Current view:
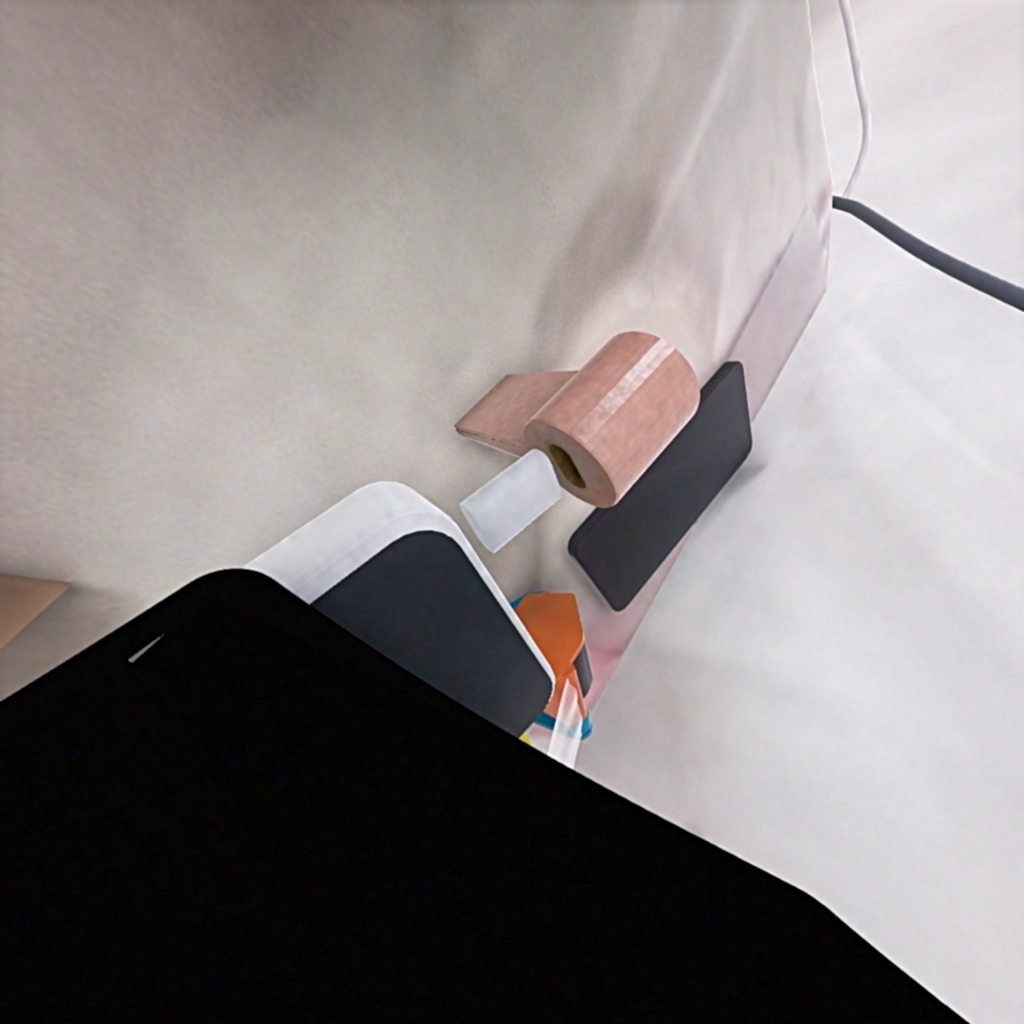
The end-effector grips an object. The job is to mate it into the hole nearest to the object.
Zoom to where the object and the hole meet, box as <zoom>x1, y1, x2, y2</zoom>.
<zoom>360, 370, 660, 670</zoom>
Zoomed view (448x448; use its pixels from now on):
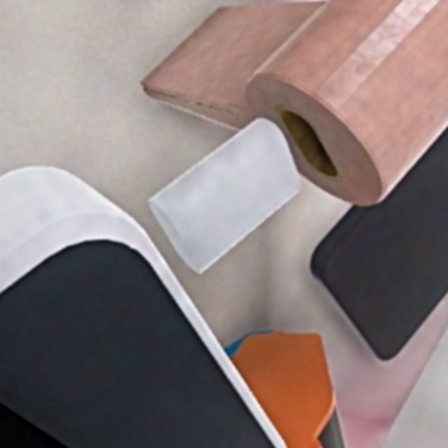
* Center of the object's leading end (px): [279, 155]
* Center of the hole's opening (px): [309, 145]
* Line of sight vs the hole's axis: 68°
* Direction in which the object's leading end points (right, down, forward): [0.74, -0.61, 0.30]
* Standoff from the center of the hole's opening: 5 mm
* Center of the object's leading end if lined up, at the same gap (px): [289, 166]
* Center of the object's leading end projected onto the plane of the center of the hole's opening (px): [299, 134]
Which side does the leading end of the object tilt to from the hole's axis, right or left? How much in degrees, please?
7° right
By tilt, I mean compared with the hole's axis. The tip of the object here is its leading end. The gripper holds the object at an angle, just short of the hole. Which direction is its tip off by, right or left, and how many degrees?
Right, 7 degrees
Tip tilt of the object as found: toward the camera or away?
As found, the tip is tilted 8° away from the camera.
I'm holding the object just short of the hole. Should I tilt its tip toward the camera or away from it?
Toward the camera.
